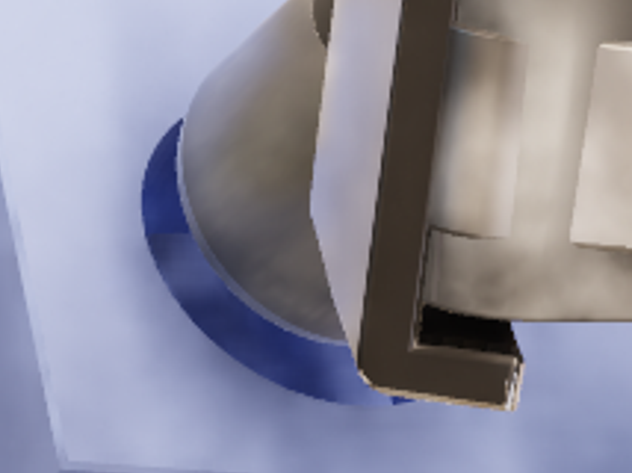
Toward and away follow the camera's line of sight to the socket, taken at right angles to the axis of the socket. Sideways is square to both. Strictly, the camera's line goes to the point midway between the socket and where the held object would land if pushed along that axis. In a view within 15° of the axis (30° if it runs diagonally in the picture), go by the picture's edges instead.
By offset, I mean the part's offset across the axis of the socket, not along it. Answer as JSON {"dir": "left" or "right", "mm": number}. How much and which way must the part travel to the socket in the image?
{"dir": "right", "mm": 2.4}
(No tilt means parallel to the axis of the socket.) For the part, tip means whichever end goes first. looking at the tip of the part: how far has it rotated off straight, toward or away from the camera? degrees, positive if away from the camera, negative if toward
+8°
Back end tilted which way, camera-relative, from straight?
Toward the camera.
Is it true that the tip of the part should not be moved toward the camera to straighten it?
No
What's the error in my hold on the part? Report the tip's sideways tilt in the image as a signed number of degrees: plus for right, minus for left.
-9°
